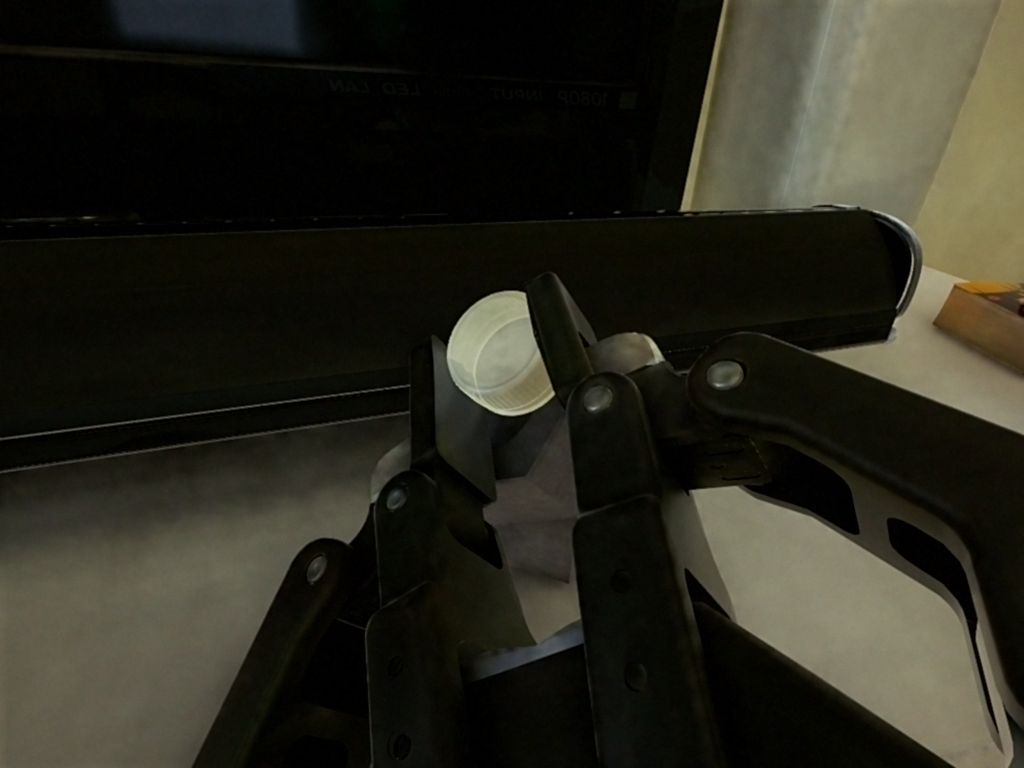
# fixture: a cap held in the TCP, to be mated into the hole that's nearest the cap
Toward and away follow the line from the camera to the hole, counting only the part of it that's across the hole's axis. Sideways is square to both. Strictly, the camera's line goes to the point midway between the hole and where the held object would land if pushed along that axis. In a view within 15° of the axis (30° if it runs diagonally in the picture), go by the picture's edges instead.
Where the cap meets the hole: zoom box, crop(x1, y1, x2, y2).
crop(380, 260, 660, 540)
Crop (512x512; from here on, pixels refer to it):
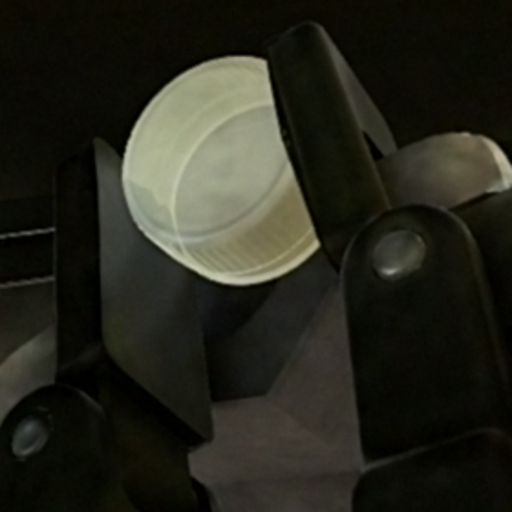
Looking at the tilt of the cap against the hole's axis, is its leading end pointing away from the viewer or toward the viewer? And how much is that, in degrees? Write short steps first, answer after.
Leading end at (255, 189)
10 mm back along its center line: (219, 157)
If it were straight, that would be at (217, 147)
The difference has a component of 7.9 px toward the viewer
At about 5.34 px/mm, that's 7.9 / 5.34 = 1.5 mm
Its tail end leans asin(1.5 / 10) = 9° that way, so its leading end points away from the viewer
Answer: away, 9 deg
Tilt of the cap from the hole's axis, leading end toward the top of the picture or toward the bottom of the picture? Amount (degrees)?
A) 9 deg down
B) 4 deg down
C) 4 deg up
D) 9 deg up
C
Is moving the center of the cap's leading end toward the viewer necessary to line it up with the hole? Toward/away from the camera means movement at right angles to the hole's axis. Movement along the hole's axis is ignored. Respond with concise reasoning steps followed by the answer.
Leading end at (255, 189), hole at (199, 258)
Gap along the axis ≈ 5.9 mm
Pushed straight in, it lands at (276, 211)
Its miss has a component of 22.7 px toward the viewer
Scale that way ≈ 5.18 px/mm
Offset = 22.7 / 5.18 = 4.4 mm
Answer: no
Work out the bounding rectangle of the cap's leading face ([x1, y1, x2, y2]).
[169, 99, 349, 285]
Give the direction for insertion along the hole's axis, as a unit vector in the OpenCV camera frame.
[0.50, 0.49, 0.71]
